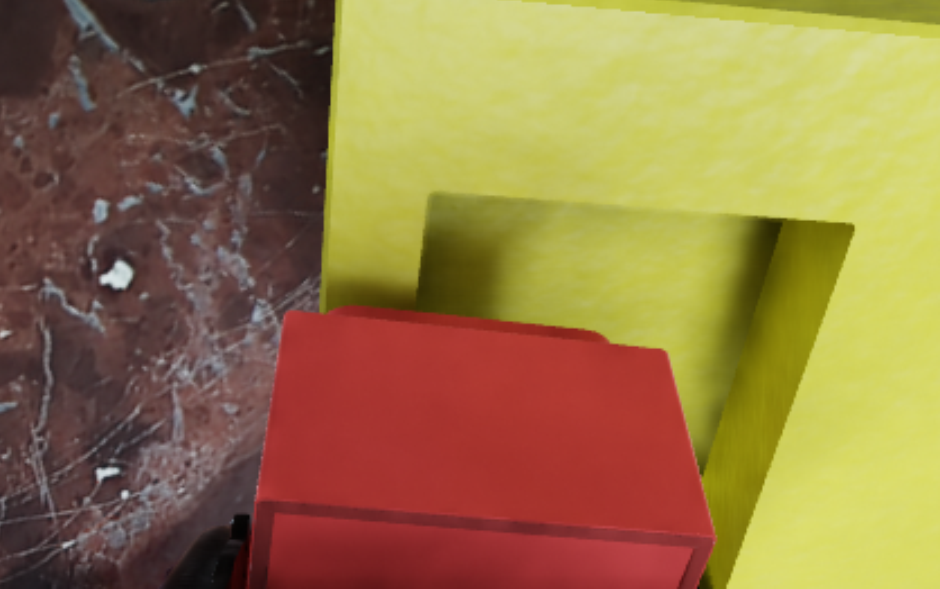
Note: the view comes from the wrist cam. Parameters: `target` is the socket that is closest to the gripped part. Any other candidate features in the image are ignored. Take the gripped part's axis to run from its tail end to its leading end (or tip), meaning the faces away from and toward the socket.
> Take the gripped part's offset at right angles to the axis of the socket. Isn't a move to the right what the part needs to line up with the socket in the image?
Yes
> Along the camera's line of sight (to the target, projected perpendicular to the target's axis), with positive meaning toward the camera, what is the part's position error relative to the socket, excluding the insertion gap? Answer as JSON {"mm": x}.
{"mm": -3.1}
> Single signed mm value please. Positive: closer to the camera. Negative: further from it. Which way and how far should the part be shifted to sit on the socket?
3.1
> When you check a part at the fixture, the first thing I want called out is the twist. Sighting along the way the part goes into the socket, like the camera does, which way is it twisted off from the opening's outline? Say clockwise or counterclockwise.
clockwise
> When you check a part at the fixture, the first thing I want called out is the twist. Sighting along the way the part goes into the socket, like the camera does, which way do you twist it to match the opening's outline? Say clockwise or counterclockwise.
counterclockwise
